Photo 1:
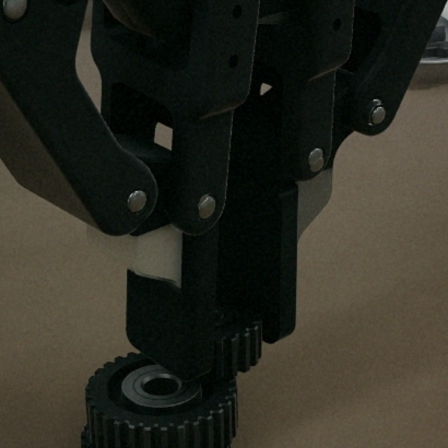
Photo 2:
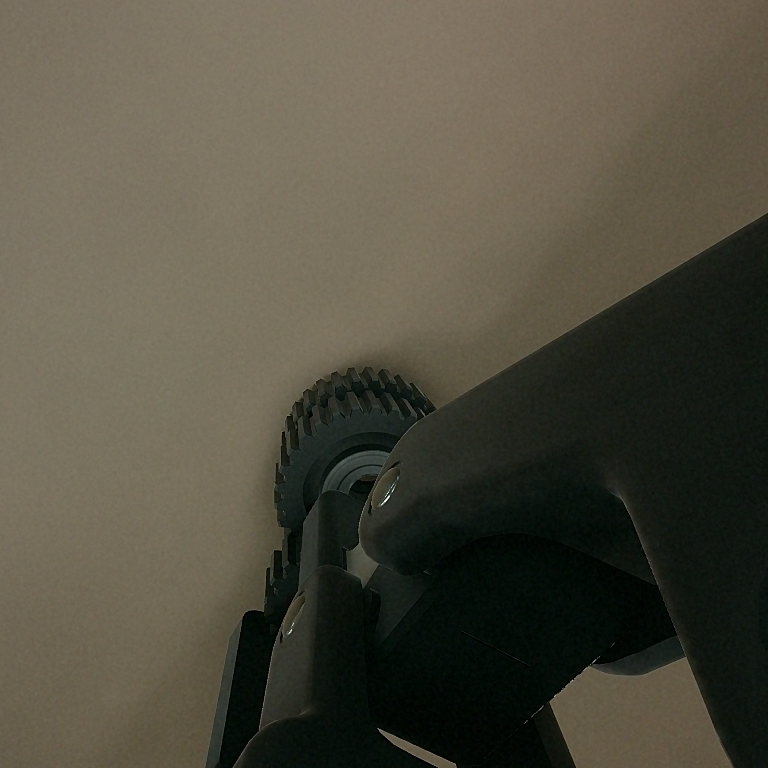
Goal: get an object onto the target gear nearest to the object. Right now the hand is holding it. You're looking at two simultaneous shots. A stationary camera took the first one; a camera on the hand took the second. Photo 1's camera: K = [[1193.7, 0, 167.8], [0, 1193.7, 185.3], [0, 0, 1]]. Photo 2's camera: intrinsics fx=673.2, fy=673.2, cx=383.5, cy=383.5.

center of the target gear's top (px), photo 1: [160, 384]
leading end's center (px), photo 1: [211, 353]
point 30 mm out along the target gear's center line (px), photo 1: [155, 258]
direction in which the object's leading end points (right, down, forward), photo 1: [0.03, 0.92, 0.39]
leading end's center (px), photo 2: [330, 577]
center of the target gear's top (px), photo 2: [371, 497]
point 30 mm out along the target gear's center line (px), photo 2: [401, 591]
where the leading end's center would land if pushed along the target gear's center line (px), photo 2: [330, 575]
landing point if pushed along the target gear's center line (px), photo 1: [211, 355]
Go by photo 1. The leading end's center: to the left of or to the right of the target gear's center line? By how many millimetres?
right, 11 mm
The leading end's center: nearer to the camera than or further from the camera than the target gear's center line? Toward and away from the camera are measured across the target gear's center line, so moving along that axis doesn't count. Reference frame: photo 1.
further
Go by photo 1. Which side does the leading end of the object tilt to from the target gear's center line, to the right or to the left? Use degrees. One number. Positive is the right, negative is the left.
0
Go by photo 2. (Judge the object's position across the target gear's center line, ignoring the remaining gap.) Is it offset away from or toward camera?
Away
